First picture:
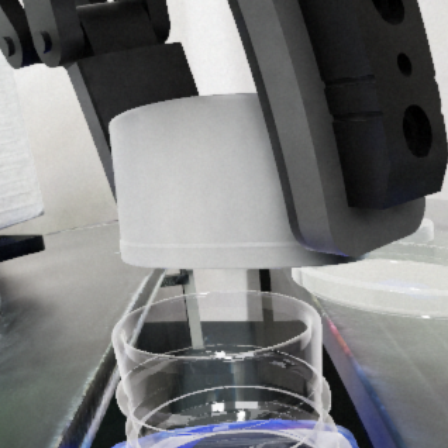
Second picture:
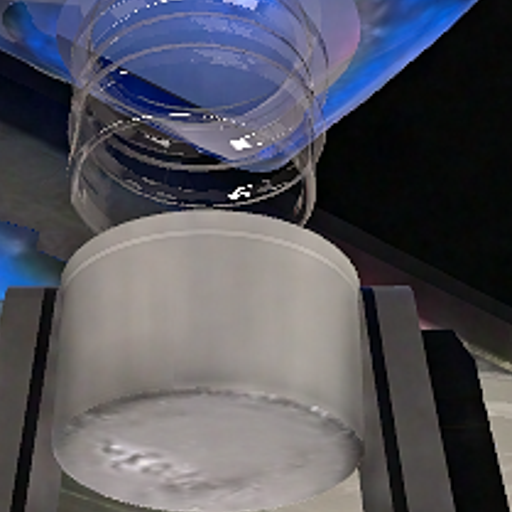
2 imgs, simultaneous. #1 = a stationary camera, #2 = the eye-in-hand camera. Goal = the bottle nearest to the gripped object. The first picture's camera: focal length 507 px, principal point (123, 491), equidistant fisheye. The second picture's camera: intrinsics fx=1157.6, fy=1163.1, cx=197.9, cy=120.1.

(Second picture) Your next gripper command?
Tilt the gripped object's back end 4° toward the viewer, pivoting on its leading end. Move the gripped object 3.1 mm to the left and 9.7 mm toward the viewer. Then push it straight on.
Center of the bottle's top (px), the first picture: (215, 316)
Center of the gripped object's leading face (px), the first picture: (245, 249)
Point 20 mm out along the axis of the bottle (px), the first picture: (197, 190)
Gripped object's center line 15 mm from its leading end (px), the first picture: (238, 161)
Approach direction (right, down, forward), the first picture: [0.19, 0.79, 0.58]
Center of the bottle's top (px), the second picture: (190, 197)
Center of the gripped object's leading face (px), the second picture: (209, 293)
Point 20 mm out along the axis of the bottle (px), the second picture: (185, 323)
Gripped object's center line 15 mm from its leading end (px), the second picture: (208, 396)
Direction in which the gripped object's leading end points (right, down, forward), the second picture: [0.02, -0.78, 0.63]
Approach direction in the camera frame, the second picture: [0.03, -0.73, 0.68]
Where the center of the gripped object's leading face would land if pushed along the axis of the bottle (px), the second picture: (211, 241)
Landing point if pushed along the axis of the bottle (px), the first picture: (250, 299)
